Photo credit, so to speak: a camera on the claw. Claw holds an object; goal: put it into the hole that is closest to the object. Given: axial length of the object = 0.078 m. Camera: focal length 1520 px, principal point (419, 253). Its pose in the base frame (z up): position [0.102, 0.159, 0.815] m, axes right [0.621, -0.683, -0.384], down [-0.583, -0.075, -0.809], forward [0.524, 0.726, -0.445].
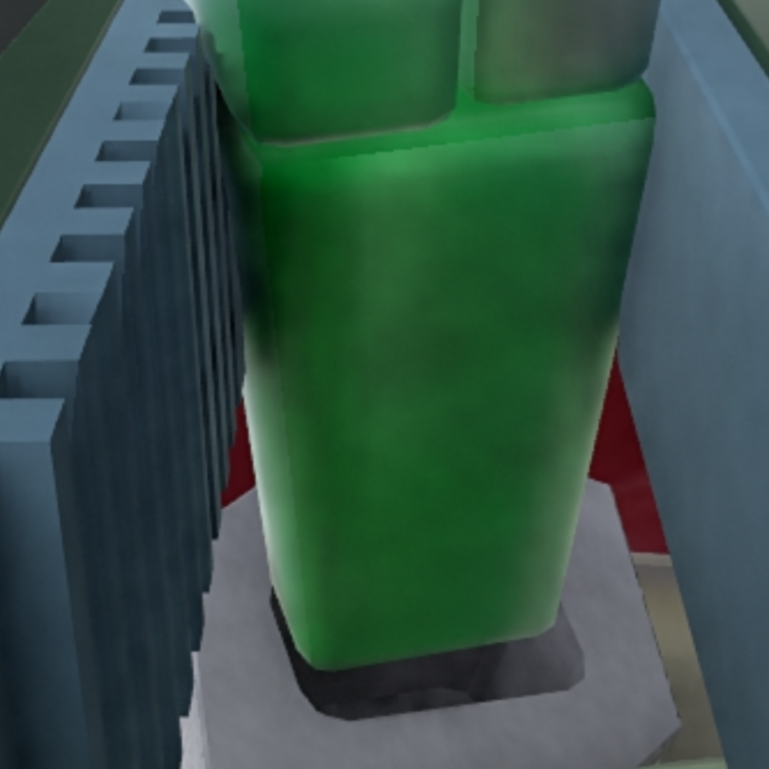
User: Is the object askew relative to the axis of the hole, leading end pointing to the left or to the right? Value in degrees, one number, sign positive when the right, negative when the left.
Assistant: 6
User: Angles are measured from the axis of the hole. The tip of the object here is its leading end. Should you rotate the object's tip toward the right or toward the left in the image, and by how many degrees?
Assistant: Toward the left, 6°
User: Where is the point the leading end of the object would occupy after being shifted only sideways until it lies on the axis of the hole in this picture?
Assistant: (433, 616)
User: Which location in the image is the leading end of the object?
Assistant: (412, 606)
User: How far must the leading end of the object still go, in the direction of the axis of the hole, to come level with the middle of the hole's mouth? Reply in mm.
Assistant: 3.2 mm
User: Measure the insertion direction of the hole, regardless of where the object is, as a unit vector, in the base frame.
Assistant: [0.00, 0.63, -0.78]
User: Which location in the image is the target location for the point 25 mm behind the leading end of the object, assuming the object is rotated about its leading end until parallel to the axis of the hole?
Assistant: (458, 465)
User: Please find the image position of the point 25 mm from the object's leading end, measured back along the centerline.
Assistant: (421, 464)
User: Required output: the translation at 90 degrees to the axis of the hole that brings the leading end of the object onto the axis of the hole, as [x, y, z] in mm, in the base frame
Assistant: [0.5, -1.4, -1.2]
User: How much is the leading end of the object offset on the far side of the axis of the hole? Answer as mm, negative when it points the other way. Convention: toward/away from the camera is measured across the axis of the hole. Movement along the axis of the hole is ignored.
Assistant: 0.2
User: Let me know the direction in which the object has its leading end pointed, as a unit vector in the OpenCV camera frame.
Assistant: [-0.03, 0.59, 0.81]
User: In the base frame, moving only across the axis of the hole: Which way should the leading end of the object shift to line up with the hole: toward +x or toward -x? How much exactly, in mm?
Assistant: +x, 0.5 mm
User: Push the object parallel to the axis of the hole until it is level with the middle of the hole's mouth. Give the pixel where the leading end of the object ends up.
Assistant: (407, 621)
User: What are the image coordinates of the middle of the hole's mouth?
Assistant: (427, 631)
